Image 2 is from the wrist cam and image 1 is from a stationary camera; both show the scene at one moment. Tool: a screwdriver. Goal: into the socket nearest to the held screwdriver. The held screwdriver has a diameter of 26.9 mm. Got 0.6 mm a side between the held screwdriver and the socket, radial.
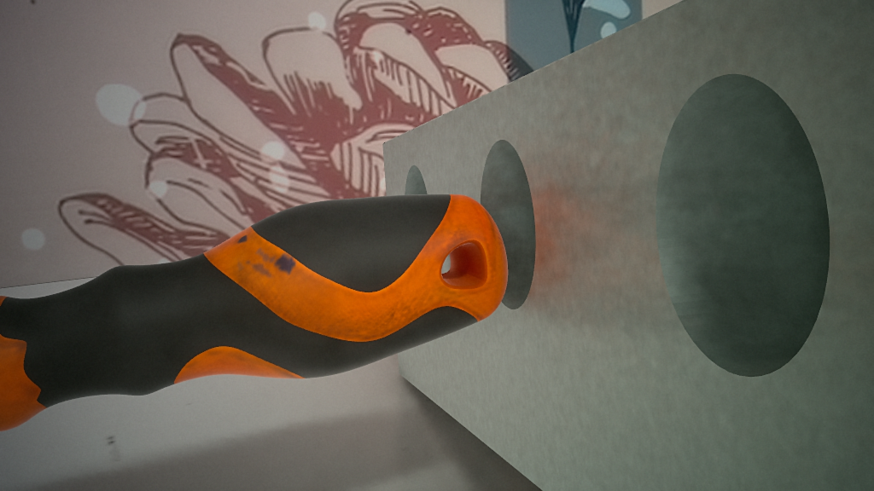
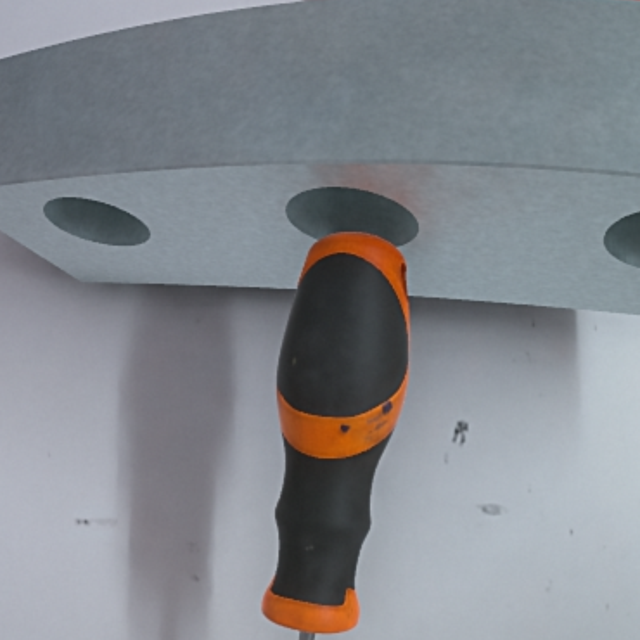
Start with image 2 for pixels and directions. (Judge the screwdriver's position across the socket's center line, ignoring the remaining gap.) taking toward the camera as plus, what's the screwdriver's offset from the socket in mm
-3.5 mm
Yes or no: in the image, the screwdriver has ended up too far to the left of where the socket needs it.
No
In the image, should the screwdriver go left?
Yes
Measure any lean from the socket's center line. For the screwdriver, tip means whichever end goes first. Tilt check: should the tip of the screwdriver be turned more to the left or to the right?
right
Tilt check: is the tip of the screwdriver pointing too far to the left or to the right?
left
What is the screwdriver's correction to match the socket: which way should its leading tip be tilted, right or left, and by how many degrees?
Right, 2 degrees
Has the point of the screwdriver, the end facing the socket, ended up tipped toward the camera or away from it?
Toward the camera
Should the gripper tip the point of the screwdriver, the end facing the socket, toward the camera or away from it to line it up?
Away from it
